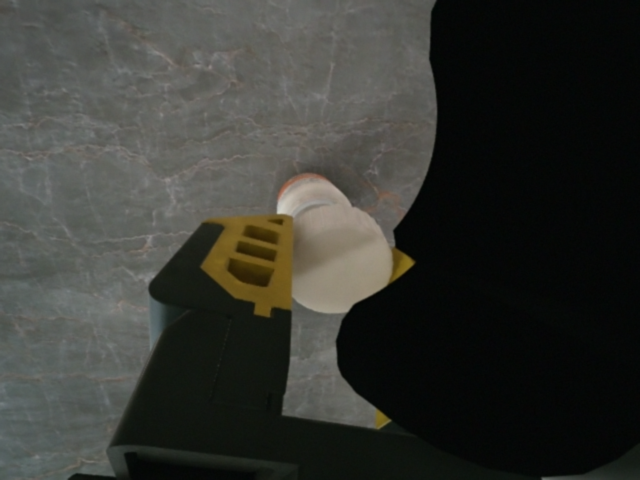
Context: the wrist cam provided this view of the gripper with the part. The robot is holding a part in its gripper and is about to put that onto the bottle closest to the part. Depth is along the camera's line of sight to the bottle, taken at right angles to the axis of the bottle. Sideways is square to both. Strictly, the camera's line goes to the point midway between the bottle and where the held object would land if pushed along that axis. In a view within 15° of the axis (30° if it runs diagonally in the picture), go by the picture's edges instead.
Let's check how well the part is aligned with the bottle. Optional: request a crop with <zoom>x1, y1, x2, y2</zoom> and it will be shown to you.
<zoom>260, 140, 430, 310</zoom>
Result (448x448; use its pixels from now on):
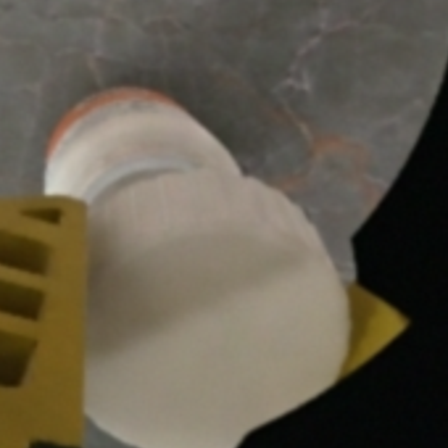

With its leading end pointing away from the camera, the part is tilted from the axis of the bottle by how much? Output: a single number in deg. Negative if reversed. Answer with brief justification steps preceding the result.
If it were straight, the part would be seen about 21° from end-on
It's seen about 33° from end-on
Its rear end leans 33 - 21 = 12° farther from the camera, so its leading end points closer to the camera
Answer: -12

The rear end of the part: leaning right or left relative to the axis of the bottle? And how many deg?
Left, 6 degrees

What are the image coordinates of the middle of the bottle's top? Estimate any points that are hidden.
(159, 250)

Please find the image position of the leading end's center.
(194, 293)

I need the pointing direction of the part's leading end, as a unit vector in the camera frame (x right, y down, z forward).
[-0.08, -0.50, 0.86]

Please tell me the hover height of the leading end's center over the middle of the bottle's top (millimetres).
27.1 mm

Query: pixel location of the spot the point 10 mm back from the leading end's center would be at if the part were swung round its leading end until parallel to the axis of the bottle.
(204, 316)

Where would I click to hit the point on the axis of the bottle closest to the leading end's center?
(178, 300)

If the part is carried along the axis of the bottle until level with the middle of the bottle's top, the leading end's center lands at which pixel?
(173, 244)
